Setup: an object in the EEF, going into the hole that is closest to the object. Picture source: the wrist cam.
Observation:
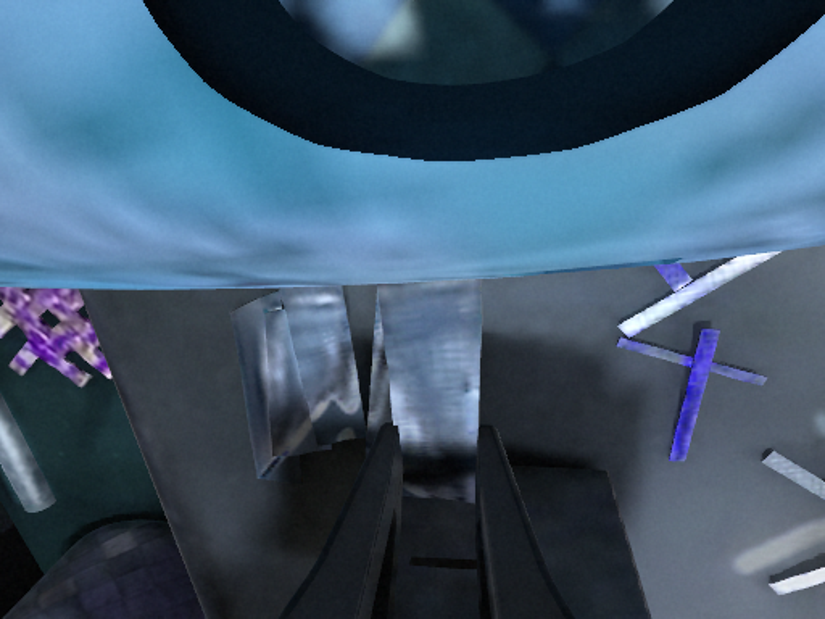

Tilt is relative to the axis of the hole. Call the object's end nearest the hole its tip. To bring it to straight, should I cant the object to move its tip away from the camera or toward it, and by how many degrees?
Tip toward the camera, 16.4°
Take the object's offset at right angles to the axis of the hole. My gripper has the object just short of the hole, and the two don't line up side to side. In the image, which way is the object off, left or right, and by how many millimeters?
Left, 2 mm
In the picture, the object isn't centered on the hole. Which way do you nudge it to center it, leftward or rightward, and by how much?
Rightward, 2 mm
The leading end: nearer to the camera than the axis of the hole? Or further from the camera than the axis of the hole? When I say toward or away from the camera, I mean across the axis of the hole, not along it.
further
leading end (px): (439, 499)
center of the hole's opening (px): (447, 563)
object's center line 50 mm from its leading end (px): (431, 338)
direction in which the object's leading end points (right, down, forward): [0.06, 0.75, 0.66]
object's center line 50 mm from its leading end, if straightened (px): (433, 292)
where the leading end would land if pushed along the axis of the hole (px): (440, 556)
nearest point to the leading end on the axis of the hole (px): (446, 505)
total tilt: 16.4°
